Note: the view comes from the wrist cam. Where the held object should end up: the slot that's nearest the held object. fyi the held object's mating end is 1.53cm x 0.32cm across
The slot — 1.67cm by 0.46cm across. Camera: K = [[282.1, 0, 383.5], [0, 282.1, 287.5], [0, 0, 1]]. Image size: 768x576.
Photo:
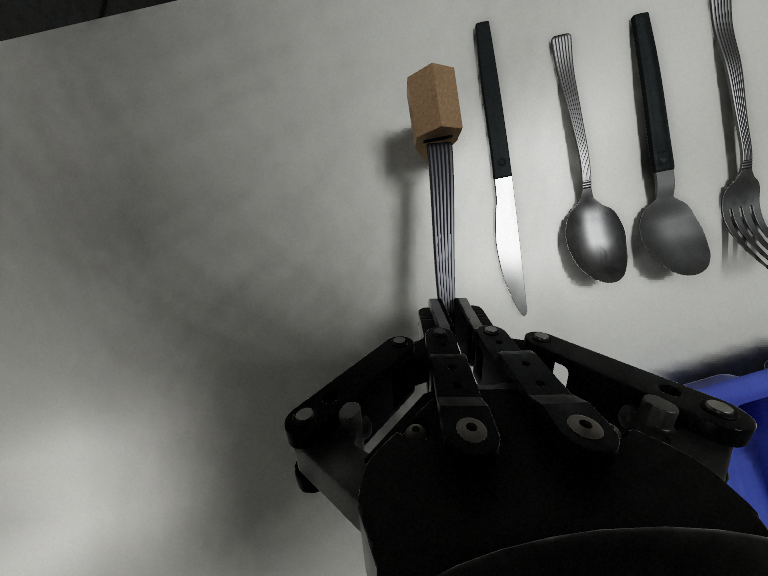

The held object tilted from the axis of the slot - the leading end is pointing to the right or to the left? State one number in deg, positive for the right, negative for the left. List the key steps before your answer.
Leading end at (439, 142)
50 mm back along its center line: (442, 224)
If it were straight, that would be at (451, 225)
The difference has a component of 8.5 px to the left
At about 1.71 px/mm, that's 8.5 / 1.71 = 5.0 mm
Its tail end leans asin(5.0 / 50) = 6° that way, so its leading end points to the right
=> +6
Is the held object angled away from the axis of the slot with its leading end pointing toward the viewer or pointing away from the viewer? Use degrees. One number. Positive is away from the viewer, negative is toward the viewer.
+8
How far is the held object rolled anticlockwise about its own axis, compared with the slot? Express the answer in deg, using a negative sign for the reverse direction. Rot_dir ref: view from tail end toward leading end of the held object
-1
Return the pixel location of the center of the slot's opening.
(437, 139)
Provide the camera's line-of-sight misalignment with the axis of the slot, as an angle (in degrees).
68
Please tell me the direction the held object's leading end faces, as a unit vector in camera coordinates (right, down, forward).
[-0.03, -1.00, 0.06]
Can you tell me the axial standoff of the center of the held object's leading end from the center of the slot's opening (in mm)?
2.4
